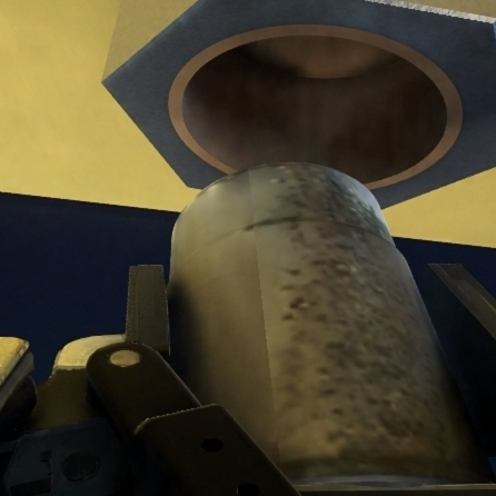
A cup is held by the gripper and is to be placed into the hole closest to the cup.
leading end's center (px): (274, 230)
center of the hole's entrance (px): (309, 122)
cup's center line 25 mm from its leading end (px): (288, 322)
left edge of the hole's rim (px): (179, 111)
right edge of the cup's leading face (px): (379, 224)
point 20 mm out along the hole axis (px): (301, 197)
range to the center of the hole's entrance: 18.8 cm
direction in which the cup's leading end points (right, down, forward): [-0.02, -0.77, 0.64]
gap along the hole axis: 23.2 mm
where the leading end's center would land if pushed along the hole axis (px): (284, 145)

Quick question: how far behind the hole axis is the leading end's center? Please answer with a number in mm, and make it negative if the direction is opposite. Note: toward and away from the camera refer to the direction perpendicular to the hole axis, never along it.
11.1

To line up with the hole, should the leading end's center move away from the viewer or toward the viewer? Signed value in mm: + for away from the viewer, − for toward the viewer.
-11.1

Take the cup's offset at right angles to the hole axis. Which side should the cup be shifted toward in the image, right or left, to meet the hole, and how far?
Right, 5.2 mm

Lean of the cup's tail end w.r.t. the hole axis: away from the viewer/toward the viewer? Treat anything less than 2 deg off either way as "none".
toward

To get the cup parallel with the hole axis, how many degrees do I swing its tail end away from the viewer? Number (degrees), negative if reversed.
12
